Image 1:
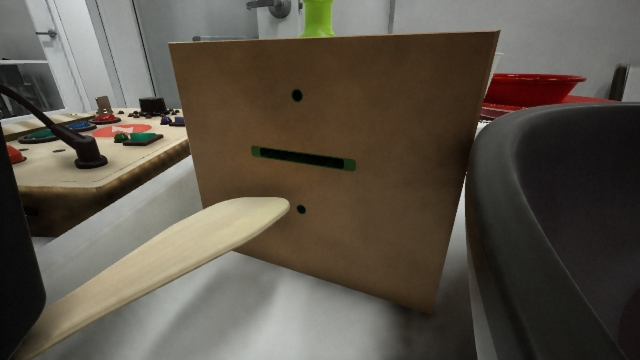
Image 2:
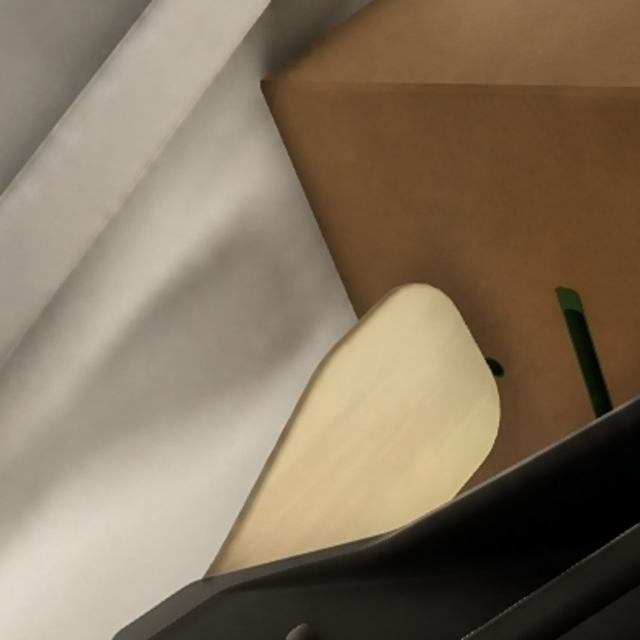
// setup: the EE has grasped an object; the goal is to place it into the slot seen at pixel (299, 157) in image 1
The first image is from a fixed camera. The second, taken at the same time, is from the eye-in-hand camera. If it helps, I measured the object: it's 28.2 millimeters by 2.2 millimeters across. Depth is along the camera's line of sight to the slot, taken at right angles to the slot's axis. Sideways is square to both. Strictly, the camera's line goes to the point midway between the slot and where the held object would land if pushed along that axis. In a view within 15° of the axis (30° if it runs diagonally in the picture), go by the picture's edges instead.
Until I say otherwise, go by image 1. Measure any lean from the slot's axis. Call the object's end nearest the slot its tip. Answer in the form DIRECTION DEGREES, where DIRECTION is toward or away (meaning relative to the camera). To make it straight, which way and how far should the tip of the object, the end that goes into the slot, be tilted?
toward 3

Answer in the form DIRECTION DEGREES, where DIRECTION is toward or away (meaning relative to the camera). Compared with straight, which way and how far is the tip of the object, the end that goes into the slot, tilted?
away 3

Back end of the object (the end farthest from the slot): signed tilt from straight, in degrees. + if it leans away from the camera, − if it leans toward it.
-3°

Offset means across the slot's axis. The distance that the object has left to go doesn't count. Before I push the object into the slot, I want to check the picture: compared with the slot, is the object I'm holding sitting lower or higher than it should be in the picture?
lower

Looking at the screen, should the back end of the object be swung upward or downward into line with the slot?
downward

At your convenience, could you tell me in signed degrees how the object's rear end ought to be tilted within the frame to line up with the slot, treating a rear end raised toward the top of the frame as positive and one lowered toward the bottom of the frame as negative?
-5°

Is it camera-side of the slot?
No.

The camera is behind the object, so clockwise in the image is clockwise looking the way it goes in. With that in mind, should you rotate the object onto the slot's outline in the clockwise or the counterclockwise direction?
Rotate it in the clockwise direction.

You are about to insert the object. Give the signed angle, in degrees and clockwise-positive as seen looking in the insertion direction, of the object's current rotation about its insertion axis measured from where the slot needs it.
-11°
